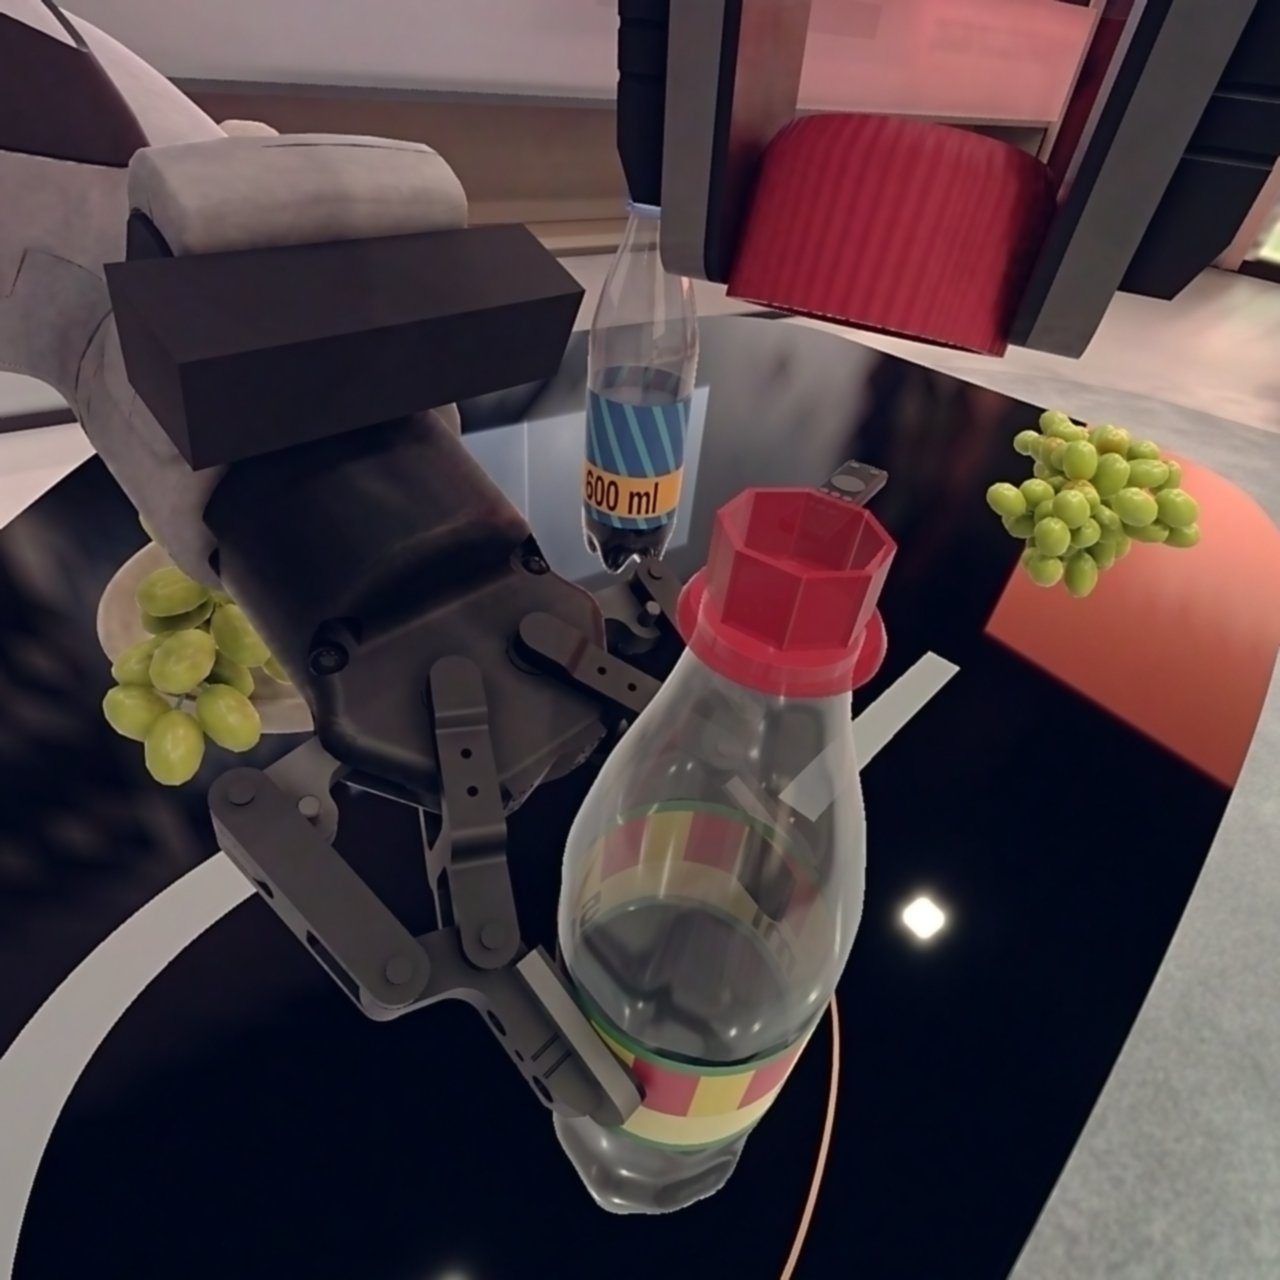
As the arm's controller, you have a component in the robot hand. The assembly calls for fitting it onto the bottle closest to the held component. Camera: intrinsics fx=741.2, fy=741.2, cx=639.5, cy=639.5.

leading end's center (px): (859, 326)
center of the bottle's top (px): (805, 528)
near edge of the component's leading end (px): (863, 322)
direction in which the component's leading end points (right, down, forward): [-0.20, 0.89, 0.41]
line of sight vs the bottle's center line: 61°
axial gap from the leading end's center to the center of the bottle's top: 28.2 mm
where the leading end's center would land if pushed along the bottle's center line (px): (801, 544)
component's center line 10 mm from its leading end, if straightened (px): (887, 224)
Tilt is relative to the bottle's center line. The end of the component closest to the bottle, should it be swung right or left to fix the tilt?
It should be swung right.
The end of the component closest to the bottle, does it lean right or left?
It leans left.
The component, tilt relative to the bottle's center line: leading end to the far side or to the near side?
near side
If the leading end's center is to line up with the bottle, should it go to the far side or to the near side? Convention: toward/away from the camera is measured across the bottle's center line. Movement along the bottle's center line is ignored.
far side
